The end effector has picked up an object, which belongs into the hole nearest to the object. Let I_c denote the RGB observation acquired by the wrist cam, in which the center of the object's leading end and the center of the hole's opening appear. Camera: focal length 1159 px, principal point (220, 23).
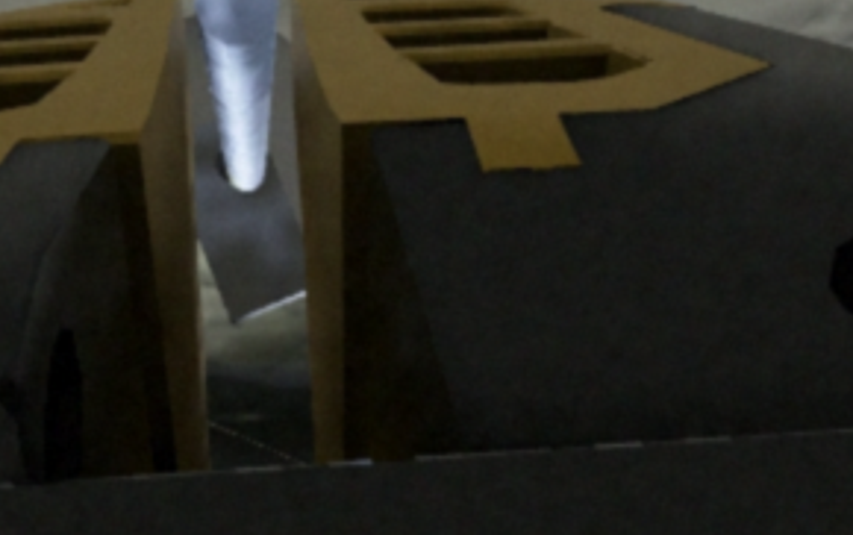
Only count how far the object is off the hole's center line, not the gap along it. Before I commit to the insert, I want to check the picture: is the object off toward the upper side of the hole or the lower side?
It's off toward the lower side in the picture.
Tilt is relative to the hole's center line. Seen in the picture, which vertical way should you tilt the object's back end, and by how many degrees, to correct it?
Down, 5°
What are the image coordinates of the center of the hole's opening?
(232, 164)
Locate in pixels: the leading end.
(246, 172)
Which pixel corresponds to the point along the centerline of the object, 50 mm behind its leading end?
(243, 127)
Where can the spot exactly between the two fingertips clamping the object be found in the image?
(239, 63)
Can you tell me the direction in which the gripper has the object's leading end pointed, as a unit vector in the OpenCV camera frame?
[0.03, 0.24, 0.97]
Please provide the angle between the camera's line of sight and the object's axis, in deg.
6°
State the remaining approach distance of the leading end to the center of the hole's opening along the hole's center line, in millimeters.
Can't tell exactly from nearly end-on: probably 14 to 38 mm. A side view would help.
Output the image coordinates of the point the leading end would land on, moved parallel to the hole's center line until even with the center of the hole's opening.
(247, 177)
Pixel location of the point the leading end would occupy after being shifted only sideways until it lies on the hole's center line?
(228, 156)
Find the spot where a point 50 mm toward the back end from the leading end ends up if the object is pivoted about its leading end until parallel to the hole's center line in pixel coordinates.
(242, 159)
